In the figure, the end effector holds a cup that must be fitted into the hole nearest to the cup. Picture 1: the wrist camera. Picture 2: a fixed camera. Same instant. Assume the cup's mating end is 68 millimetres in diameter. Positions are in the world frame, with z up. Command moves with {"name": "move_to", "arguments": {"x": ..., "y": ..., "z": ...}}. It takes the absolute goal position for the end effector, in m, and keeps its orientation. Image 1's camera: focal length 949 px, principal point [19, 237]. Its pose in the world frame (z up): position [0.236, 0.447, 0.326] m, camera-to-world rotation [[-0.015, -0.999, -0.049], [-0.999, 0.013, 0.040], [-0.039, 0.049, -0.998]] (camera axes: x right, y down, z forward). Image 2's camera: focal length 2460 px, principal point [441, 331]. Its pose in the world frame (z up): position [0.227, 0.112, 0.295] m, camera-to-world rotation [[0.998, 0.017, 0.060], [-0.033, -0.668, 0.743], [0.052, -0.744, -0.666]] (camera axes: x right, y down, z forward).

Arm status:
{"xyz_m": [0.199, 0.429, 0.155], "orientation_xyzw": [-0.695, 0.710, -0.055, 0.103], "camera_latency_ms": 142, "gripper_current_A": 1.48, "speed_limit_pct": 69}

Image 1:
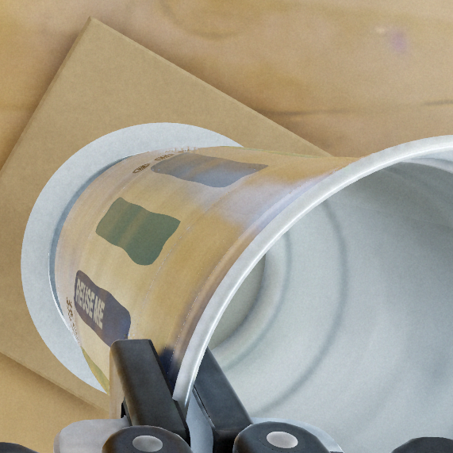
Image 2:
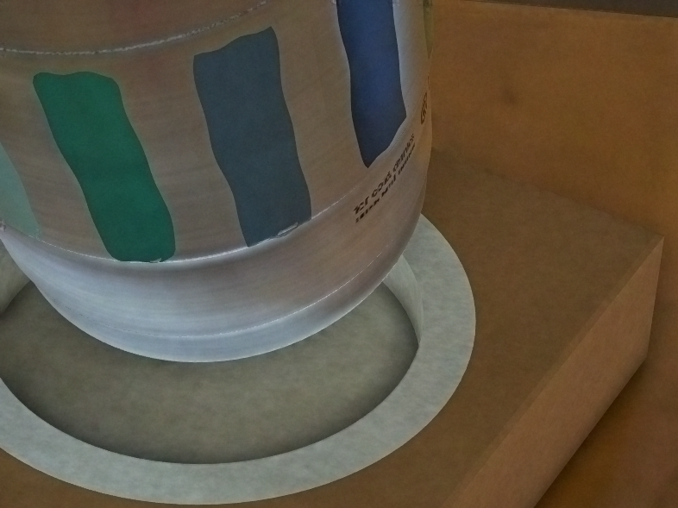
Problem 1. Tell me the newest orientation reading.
[-0.695, 0.710, -0.055, 0.103]
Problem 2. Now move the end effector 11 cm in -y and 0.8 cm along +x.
{"name": "move_to", "arguments": {"x": 0.207, "y": 0.319, "z": 0.155}}
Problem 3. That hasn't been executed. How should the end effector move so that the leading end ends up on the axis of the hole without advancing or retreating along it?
{"name": "move_to", "arguments": {"x": 0.196, "y": 0.427, "z": 0.155}}
